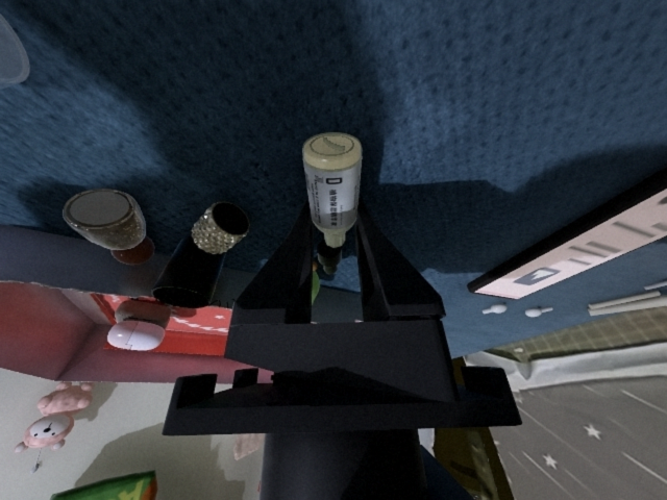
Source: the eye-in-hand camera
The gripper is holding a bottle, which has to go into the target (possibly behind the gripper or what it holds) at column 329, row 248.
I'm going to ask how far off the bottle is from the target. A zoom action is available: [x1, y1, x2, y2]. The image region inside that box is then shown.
[270, 160, 380, 270]
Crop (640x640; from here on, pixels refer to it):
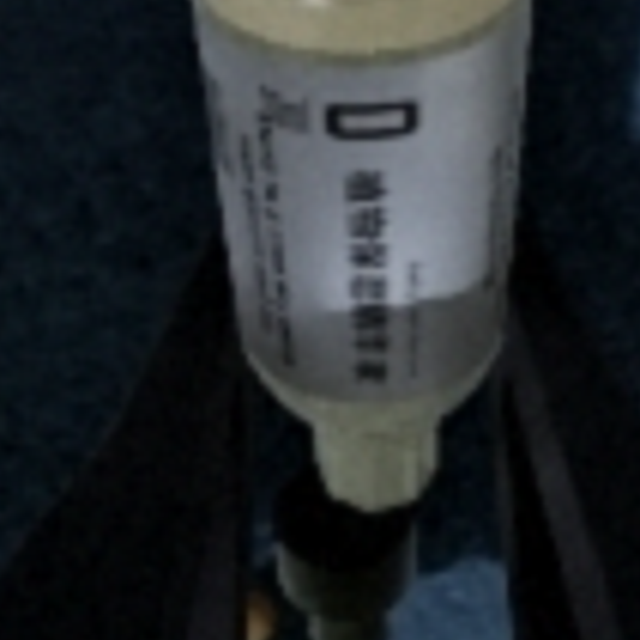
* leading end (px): [376, 465]
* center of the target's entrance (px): [343, 512]
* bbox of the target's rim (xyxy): [283, 466, 404, 562]
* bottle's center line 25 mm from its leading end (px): [371, 302]
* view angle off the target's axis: 39 degrees
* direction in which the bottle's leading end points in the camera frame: [0.03, 0.63, 0.78]
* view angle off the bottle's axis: 41 degrees
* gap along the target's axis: 11.5 mm
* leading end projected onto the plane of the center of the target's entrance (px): [378, 526]
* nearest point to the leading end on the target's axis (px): [338, 451]
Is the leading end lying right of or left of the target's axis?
right
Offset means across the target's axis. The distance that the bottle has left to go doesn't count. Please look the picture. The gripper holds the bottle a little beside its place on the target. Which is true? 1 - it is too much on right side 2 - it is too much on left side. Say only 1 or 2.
1
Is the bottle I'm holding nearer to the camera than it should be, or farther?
It's nearer than it should be.
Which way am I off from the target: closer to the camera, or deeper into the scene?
Closer to the camera.
